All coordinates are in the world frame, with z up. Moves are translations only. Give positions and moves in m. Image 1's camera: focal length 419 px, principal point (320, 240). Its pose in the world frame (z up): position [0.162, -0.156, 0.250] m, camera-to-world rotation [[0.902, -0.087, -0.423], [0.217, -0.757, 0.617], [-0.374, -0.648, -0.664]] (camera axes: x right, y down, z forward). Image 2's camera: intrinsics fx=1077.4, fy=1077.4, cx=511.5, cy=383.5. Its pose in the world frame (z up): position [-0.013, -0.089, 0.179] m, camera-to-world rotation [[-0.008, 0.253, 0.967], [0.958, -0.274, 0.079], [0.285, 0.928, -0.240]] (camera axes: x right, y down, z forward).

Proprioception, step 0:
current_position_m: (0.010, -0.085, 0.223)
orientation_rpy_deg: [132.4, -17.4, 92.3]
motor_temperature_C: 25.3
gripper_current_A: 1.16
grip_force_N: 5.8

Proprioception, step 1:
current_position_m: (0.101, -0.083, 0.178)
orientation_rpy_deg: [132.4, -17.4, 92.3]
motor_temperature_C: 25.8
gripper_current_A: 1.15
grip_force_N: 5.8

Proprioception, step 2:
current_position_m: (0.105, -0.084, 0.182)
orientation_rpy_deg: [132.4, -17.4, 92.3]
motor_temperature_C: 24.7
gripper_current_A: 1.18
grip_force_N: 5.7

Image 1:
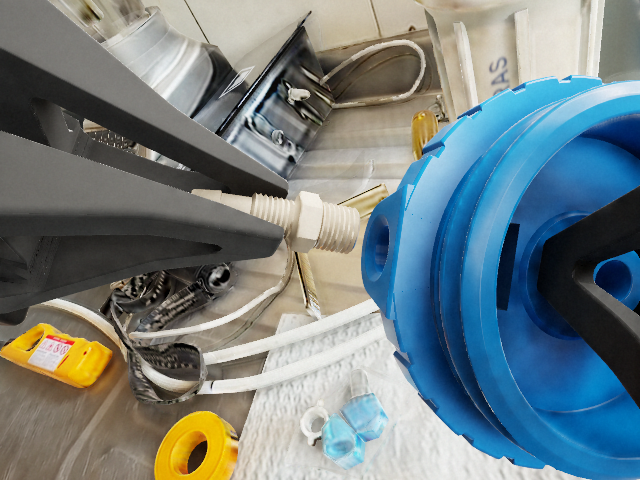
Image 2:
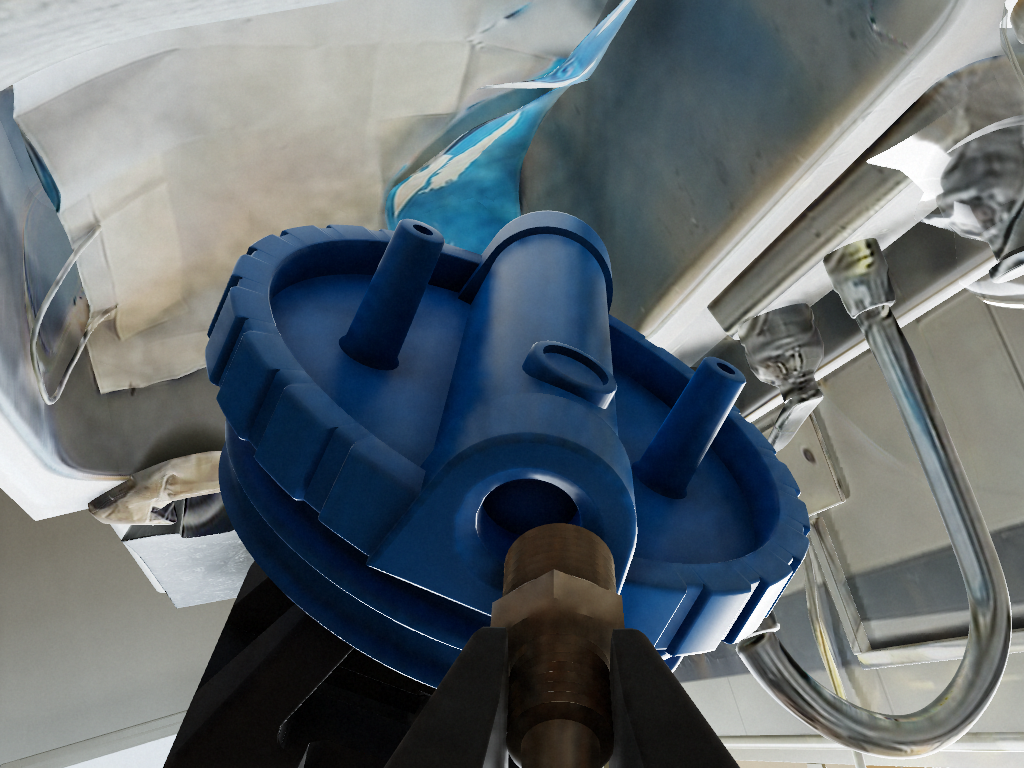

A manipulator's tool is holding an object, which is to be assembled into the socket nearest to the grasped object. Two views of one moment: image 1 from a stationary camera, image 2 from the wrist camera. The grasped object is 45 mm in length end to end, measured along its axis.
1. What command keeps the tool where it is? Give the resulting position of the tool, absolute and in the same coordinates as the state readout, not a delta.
(0.105, -0.084, 0.182)
